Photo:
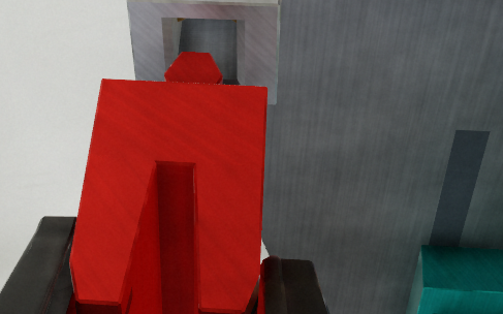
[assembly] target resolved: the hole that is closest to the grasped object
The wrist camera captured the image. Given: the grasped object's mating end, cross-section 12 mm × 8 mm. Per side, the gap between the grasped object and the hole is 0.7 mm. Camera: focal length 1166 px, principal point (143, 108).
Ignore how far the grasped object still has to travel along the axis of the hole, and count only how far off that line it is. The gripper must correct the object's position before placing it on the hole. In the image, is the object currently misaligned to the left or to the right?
To the left

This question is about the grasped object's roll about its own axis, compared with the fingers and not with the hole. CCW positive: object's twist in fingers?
+2°

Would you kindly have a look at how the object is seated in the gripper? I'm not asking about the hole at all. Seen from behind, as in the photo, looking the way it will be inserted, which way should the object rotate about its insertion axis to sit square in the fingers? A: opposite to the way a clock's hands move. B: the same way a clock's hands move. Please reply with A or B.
B

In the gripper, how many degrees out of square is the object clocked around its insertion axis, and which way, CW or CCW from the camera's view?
2° CCW

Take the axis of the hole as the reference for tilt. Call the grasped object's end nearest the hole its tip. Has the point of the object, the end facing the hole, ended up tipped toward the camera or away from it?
Away from it

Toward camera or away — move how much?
2.4 mm toward the camera.

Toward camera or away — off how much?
2.4 mm away from the camera.
